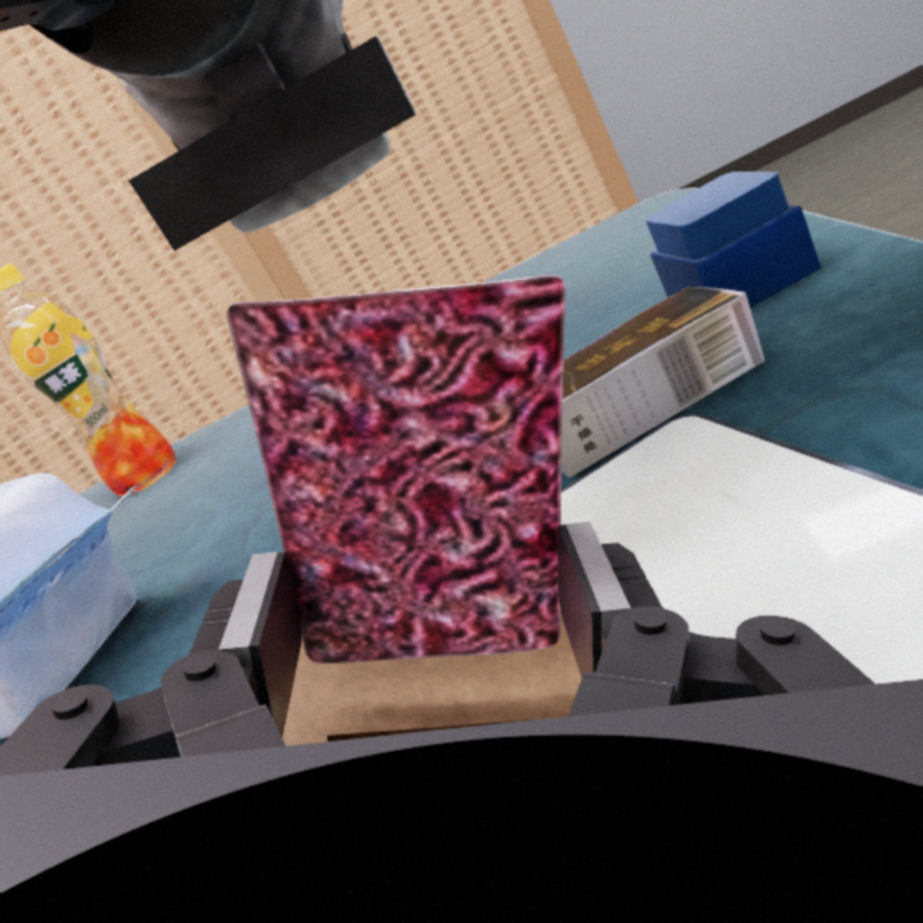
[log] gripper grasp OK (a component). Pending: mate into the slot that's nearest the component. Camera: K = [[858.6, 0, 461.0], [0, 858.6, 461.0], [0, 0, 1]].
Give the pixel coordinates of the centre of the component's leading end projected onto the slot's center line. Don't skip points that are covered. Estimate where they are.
x=463, y=703
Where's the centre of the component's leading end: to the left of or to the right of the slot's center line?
left
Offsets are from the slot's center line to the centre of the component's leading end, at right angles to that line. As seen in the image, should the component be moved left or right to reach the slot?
Right
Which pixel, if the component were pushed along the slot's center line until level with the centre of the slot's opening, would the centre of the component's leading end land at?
x=437, y=688
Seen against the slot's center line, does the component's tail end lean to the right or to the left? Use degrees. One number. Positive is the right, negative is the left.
-0.7
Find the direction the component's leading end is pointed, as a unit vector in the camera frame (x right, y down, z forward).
[0.06, 0.82, 0.58]
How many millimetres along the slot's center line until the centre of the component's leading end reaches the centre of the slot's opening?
11 mm
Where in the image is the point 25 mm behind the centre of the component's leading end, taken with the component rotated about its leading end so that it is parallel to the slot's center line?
x=427, y=571
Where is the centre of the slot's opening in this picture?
x=466, y=737
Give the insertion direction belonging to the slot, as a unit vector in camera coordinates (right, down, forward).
[0.04, 0.83, 0.56]
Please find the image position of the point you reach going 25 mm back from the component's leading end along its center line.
x=425, y=572
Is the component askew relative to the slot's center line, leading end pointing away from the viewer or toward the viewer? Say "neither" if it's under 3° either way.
neither
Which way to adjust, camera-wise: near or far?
Near.
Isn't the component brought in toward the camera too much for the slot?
No
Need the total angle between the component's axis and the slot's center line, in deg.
1.2°
